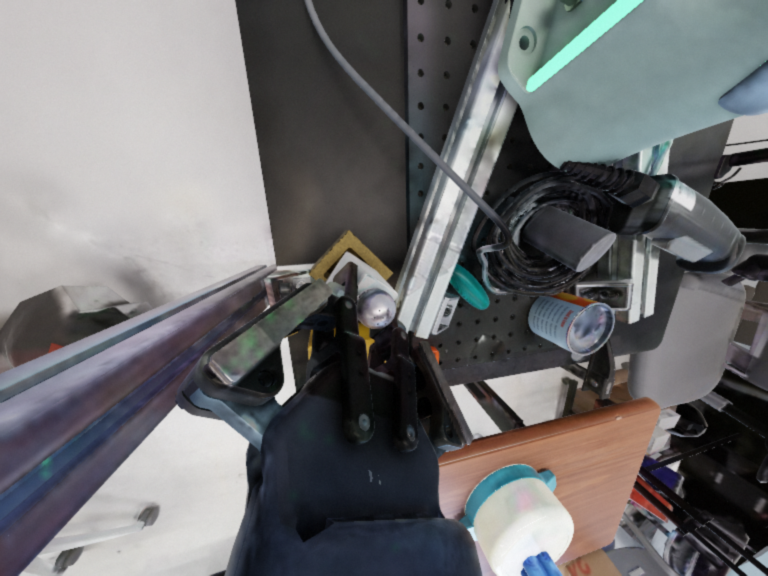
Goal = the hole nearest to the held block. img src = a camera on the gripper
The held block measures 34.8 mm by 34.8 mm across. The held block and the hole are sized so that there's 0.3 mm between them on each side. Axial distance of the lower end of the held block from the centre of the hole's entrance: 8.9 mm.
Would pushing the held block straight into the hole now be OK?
No. Tilt the held block's tail end 8° left and 5° up in the image, pivoting on its leading end. Roll it 8° clockwise, as seen from its tail end. Shift the held block 1.0 mm up in the image. Then push it straight in.
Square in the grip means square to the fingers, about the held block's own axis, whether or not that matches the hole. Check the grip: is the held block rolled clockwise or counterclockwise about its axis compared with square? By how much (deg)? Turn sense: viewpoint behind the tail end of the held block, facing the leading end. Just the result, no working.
counterclockwise, 1°
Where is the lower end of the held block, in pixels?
(351, 277)
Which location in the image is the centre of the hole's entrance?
(350, 274)
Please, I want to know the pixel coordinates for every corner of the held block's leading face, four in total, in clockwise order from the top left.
(346, 250), (377, 271), (355, 302), (323, 283)
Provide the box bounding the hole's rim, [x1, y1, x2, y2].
[322, 246, 377, 300]
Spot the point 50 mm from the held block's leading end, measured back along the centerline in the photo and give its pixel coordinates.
(367, 298)
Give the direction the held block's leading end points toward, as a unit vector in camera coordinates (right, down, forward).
[-0.35, -0.33, 0.87]
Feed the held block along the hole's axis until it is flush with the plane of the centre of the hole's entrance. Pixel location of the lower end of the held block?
(350, 275)
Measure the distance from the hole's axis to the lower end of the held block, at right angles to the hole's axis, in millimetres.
1.1 mm
